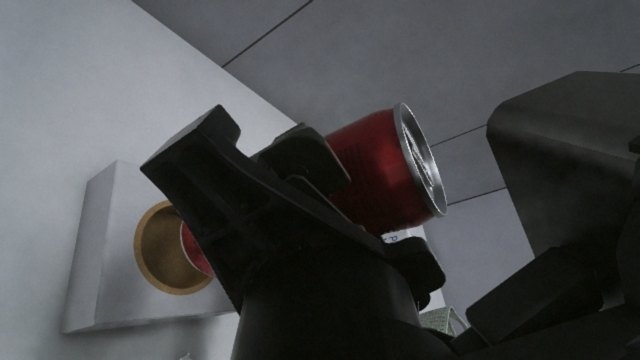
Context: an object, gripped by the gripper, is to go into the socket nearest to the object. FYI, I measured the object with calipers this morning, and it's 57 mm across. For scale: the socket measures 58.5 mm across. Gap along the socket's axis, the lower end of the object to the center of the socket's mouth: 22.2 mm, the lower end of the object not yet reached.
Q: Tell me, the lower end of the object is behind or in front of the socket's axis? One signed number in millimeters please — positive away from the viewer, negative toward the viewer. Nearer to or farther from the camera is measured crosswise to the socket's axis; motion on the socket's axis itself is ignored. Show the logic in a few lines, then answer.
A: Leading end at [212, 237], socket at [184, 244]
Gap along the axis ≈ 22.2 mm
Pushed straight in, it lands at [192, 245]
Its miss has a component of 7.7 px away from the viewer
Scale that way ≈ 1.27 px/mm
Offset = 7.7 / 1.27 = 6.1 mm
So: 6.1
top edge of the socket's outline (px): [169, 205]
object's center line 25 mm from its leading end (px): [238, 227]
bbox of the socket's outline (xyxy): [140, 204, 218, 288]
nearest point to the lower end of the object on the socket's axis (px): [204, 236]
